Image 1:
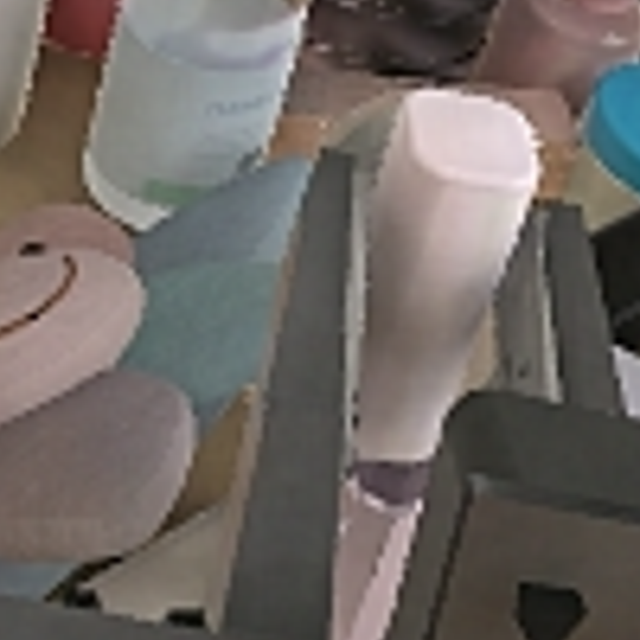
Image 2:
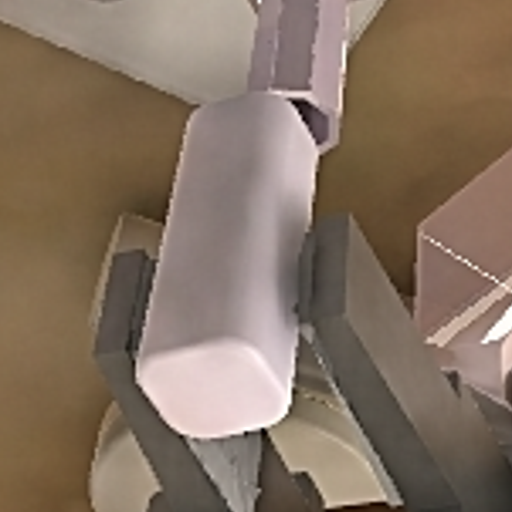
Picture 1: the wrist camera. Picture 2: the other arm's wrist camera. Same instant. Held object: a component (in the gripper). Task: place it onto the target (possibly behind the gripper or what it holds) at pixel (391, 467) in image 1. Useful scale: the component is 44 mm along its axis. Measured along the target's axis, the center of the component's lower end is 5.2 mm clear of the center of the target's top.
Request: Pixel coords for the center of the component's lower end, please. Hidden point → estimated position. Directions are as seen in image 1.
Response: [373, 408]

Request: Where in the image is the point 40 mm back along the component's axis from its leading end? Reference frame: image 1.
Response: [463, 155]

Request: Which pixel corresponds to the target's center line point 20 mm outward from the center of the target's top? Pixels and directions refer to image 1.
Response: [436, 349]

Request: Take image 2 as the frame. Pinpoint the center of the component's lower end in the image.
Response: [252, 138]

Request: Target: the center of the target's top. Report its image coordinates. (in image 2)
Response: [290, 126]

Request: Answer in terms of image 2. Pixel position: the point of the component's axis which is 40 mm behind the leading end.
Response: [215, 369]

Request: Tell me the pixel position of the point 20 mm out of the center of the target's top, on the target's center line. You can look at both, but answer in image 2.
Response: [278, 230]

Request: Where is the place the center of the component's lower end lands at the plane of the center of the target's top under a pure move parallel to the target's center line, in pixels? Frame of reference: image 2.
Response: [256, 113]

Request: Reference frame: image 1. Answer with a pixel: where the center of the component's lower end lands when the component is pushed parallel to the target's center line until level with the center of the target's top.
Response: [362, 437]

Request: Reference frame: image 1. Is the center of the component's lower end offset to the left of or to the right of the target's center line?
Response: left

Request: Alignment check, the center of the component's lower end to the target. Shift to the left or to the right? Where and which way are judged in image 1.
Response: right

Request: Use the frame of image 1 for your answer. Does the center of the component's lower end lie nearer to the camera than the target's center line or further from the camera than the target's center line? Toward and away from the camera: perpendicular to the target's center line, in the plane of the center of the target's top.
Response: further

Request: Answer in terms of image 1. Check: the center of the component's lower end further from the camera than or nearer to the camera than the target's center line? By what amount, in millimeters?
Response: further, 2 mm

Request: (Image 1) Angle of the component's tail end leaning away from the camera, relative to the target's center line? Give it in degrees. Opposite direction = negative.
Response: 1
